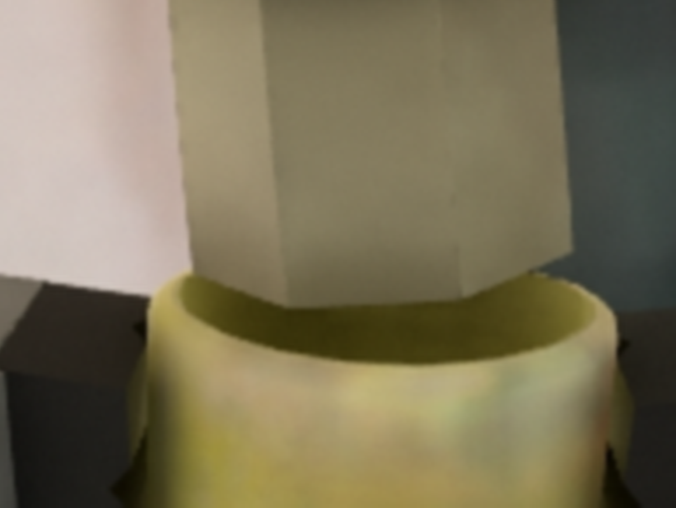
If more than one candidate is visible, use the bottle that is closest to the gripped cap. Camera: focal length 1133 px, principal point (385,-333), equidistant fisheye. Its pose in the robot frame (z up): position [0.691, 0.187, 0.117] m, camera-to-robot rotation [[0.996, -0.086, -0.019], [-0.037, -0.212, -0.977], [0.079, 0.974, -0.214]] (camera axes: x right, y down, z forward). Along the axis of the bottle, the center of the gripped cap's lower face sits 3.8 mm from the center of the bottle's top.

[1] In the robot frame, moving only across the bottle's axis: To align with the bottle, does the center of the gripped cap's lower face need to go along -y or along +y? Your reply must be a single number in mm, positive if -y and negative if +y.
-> 1.6

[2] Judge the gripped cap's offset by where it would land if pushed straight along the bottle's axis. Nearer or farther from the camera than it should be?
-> nearer

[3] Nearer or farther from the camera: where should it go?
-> farther

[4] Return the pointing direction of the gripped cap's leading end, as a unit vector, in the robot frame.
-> [0.12, -0.07, -0.99]

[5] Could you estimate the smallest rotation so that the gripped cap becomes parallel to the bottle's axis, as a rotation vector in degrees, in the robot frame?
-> [4, 7, 0]

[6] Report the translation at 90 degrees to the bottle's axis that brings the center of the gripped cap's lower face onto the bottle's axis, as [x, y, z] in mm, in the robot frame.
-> [0.3, -1.6, 0.0]

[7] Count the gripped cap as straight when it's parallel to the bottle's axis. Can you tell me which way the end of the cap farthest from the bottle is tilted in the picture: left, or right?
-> Left

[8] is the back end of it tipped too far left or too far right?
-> left

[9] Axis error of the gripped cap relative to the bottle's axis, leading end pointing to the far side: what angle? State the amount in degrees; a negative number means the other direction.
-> 4

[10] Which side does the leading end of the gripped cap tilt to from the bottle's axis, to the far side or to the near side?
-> Far side
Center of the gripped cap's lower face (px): (384,299)
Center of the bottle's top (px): (385,246)
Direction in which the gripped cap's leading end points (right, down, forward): [0.05, -0.96, 0.28]
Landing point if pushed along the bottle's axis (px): (380,252)
